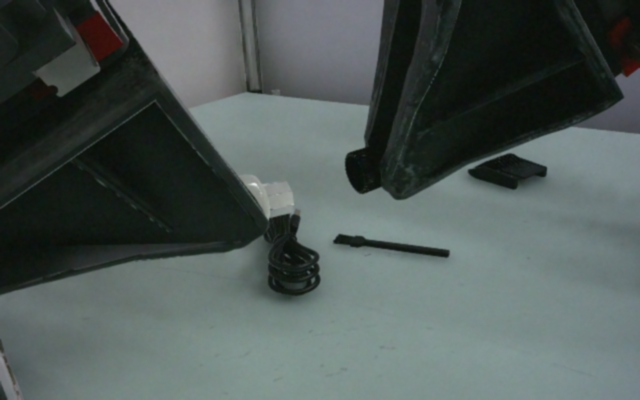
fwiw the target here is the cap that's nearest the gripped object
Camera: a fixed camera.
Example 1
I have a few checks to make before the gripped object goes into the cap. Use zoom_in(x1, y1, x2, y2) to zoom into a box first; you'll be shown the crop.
zoom_in(220, 90, 370, 240)
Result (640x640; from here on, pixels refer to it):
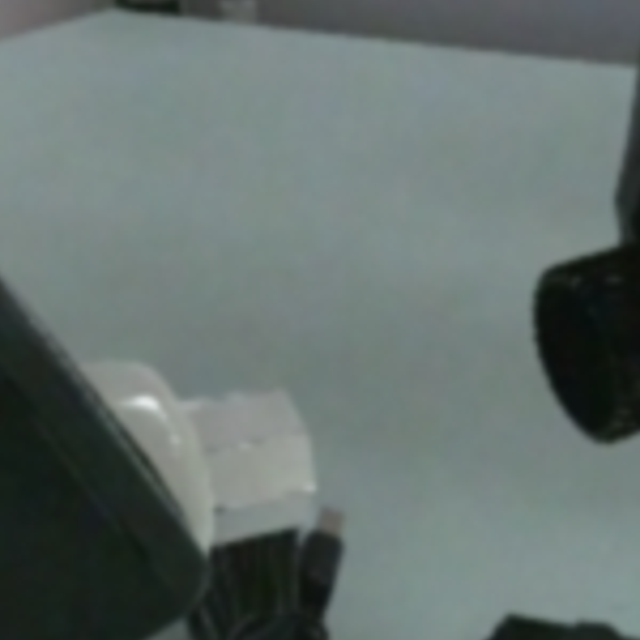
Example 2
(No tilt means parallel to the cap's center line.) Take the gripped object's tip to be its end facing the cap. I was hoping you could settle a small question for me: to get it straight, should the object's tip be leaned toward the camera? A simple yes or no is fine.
Yes
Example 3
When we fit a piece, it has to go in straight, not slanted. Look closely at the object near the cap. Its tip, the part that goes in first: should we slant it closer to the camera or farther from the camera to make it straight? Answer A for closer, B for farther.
A
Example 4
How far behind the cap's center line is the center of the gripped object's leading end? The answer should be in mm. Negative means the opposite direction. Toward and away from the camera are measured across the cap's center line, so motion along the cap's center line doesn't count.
-0.4
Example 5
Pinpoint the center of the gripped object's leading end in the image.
(281, 455)
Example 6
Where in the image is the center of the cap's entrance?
(575, 357)
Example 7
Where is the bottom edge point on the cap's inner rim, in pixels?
(601, 432)
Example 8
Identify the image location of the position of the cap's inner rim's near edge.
(607, 346)
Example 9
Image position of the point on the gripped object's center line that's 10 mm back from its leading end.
(169, 479)
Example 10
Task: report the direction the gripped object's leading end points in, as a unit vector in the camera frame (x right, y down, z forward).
[0.86, -0.19, 0.47]
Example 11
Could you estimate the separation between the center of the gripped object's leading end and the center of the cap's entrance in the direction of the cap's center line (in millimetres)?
27.7 mm
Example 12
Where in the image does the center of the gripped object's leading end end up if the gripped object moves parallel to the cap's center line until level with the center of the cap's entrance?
(576, 353)
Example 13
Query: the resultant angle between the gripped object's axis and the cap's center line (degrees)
10 degrees
